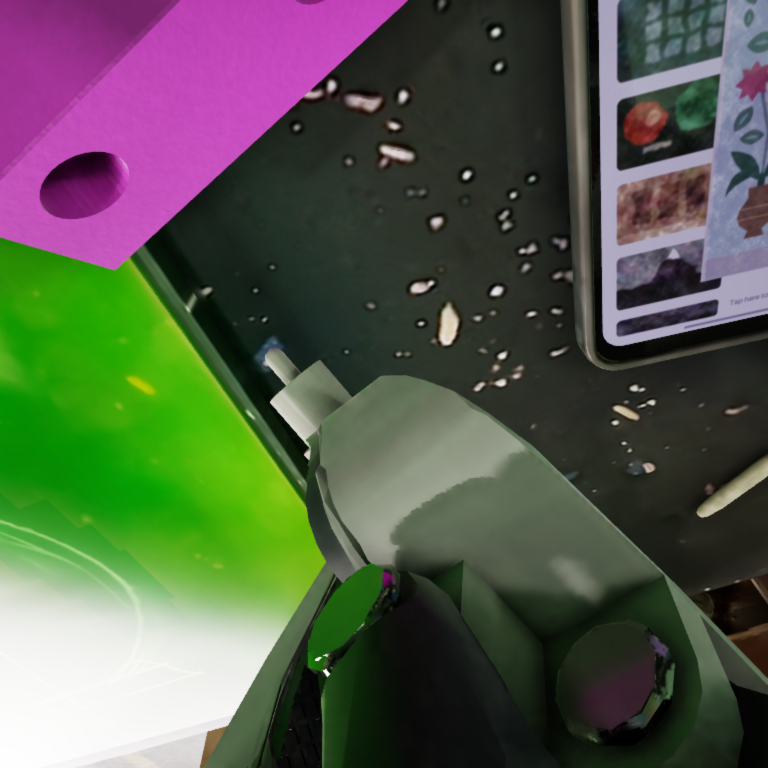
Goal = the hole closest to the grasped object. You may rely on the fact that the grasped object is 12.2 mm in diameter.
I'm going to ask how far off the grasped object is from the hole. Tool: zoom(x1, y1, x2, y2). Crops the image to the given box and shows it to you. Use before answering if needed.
zoom(0, 60, 470, 530)
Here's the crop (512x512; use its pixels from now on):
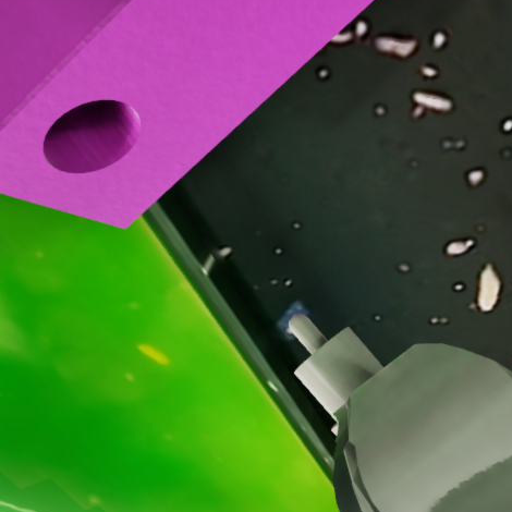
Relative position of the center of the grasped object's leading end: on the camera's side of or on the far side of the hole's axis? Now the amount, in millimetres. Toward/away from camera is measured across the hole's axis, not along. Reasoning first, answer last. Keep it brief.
Leading end at (292, 316), hole at (94, 138)
Gap along the axis ≈ 34.6 mm
Pushed straight in, it lands at (152, 127)
Its miss has a component of 20.6 px away from the camera
Scale that way ≈ 4.86 px/mm
Offset = 20.6 / 4.86 = 4.2 mm
=> Far side, 4.2 mm
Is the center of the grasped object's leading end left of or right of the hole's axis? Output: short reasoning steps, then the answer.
Leading end at (292, 316), hole at (94, 138)
Gap along the axis ≈ 34.6 mm
Pushed straight in, it lands at (152, 127)
Its miss has a component of 53.5 px right
Scale that way ≈ 7.33 px/mm
Offset = 53.5 / 7.33 = 7.3 mm
=> Right
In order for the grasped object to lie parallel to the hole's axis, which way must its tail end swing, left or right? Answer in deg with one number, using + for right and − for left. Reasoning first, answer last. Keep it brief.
Leading end at (292, 316)
10 mm back along its center line: (340, 371)
If it were straight, that would be at (335, 374)
The difference has a component of 5.8 px right
At about 7.35 px/mm, that's 5.8 / 7.35 = 0.8 mm
Its tail end leans asin(0.8 / 10) = 5° that way, so its leading end points left
=> -5
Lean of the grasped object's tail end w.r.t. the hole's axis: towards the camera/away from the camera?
Away
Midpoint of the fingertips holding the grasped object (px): (477, 492)
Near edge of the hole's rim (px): (70, 109)
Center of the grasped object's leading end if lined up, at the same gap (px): (241, 340)
